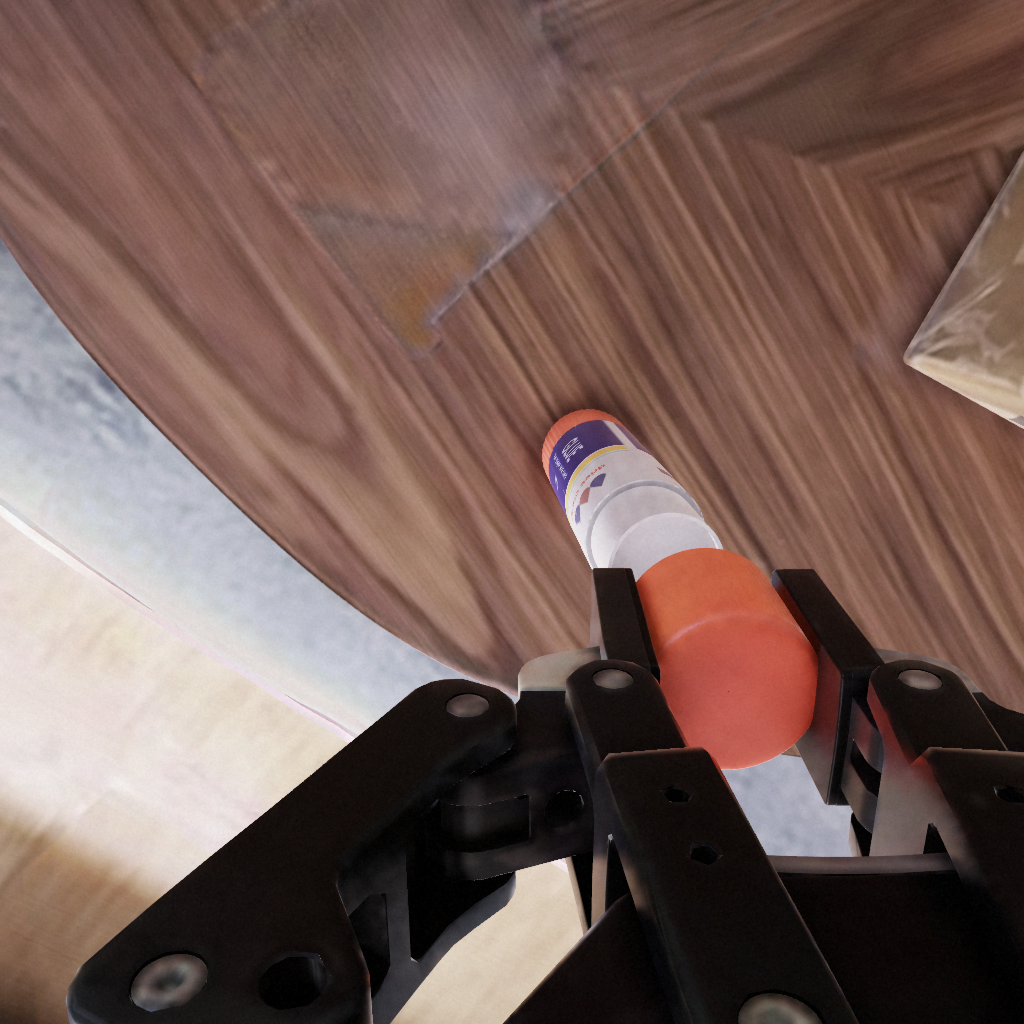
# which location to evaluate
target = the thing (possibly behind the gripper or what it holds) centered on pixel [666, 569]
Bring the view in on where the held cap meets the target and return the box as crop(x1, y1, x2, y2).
crop(500, 390, 800, 690)
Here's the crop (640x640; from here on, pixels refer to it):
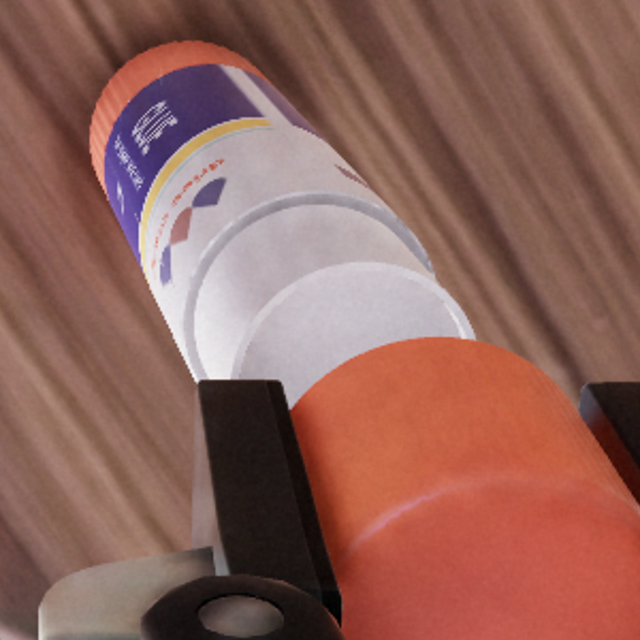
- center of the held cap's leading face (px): (426, 492)
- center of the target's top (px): (356, 383)
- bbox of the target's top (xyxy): [229, 261, 481, 501]
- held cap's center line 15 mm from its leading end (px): (466, 579)
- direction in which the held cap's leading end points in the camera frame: [-0.01, -0.32, 0.95]
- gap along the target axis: 27.9 mm
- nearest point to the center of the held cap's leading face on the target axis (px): (439, 505)
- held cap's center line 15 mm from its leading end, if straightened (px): (482, 574)
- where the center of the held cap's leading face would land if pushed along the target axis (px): (344, 372)

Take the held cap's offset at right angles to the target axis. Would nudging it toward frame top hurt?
Yes

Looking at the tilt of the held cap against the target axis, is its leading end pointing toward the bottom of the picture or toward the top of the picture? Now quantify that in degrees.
up, 1.4°

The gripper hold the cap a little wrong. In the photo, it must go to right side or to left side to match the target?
Right side

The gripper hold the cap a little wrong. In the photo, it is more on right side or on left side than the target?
Left side

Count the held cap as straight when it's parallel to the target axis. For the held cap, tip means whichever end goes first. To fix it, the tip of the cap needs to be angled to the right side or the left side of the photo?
It needs to be angled to the left side.

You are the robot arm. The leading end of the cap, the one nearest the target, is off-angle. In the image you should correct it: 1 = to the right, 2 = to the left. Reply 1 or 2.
2
